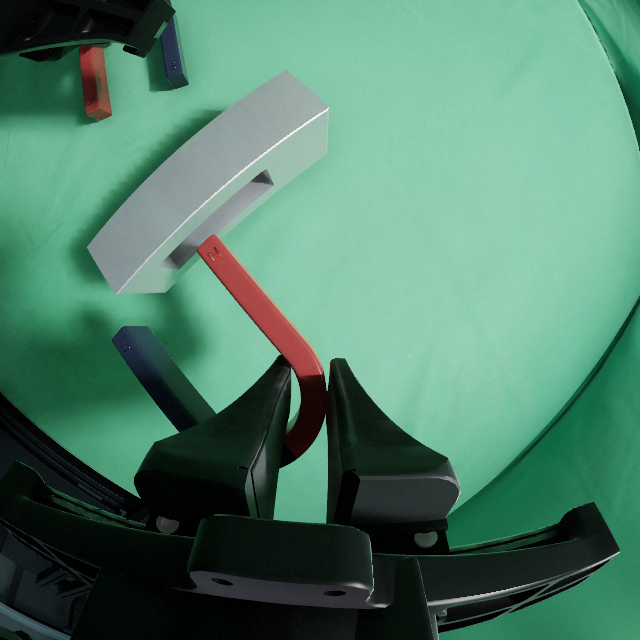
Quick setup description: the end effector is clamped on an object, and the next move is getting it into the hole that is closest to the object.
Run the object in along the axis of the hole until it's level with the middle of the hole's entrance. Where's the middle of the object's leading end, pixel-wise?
(152, 268)
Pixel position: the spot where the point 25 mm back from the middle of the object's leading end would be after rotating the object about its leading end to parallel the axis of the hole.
(205, 339)
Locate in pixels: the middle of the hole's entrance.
(217, 222)
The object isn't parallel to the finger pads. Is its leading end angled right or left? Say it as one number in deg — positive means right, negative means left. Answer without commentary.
-44
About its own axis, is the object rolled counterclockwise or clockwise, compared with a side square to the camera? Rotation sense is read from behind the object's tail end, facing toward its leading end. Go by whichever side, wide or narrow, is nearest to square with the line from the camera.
Counterclockwise
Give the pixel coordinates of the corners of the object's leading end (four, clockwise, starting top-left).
(213, 232), (228, 246), (135, 337), (109, 339)
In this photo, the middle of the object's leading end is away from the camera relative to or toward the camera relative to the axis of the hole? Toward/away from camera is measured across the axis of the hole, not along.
Toward
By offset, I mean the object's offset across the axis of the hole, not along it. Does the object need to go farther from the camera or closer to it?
Farther from the camera, by 5.0 mm.
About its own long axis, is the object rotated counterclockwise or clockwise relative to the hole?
Clockwise
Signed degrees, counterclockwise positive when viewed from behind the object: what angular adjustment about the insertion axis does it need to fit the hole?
+5
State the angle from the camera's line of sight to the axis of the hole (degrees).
68
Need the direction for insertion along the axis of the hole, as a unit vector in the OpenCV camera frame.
[-0.64, -0.77, -0.07]
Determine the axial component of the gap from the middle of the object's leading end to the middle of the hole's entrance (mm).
11.7
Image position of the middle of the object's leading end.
(167, 290)
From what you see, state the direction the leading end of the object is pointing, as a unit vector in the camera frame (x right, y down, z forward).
[-0.65, -0.76, 0.01]
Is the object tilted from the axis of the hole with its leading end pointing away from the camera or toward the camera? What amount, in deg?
5° away
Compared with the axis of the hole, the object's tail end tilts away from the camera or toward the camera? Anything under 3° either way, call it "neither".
Toward
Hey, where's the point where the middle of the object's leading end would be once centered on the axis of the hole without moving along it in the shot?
(233, 242)
